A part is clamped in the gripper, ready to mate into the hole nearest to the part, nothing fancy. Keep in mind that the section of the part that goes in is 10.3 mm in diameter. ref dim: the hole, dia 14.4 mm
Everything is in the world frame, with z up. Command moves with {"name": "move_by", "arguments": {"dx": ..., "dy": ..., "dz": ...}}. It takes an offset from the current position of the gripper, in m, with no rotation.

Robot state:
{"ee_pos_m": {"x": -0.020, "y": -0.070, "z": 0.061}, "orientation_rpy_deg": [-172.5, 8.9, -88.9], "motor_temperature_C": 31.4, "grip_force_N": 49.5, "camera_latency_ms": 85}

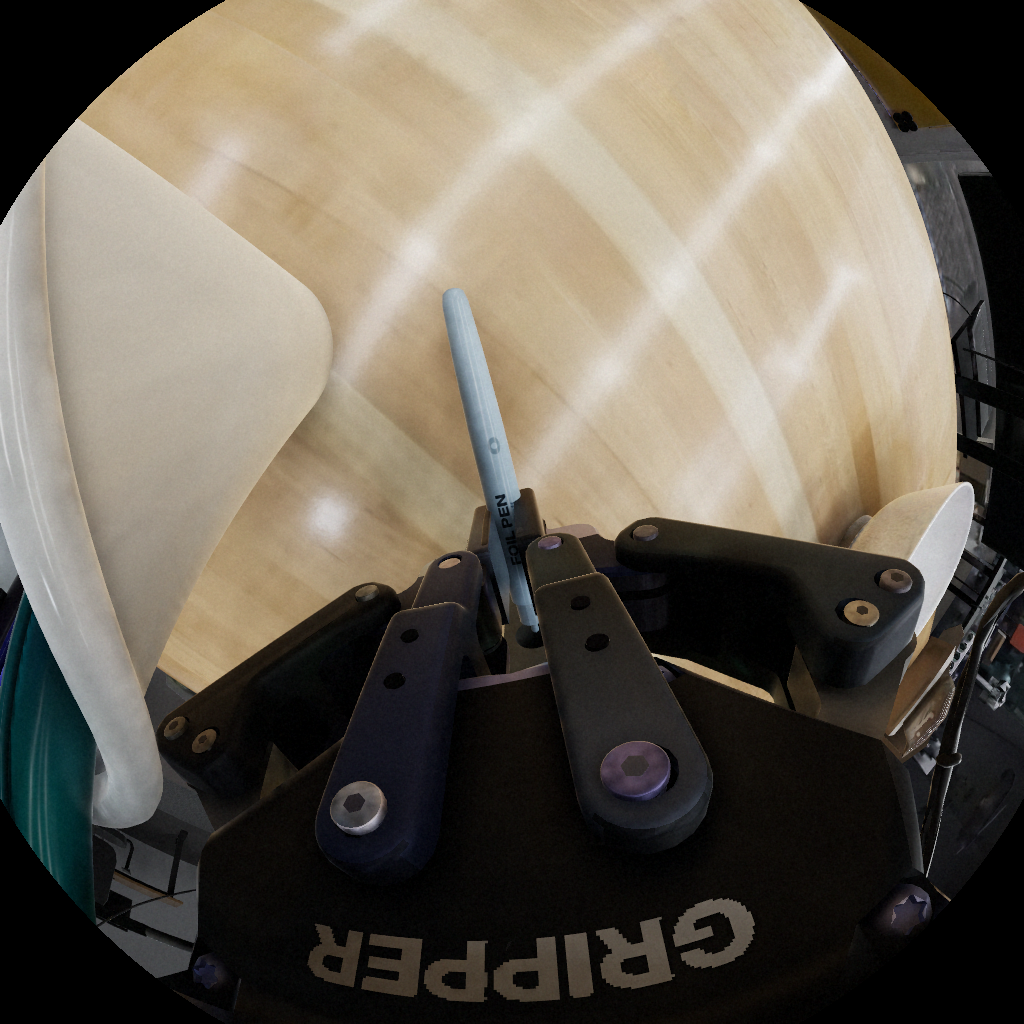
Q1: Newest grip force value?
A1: 49.5 N
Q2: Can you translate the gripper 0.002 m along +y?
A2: {"name": "move_by", "arguments": {"dx": 0.000, "dy": 0.002, "dz": 0.000}}
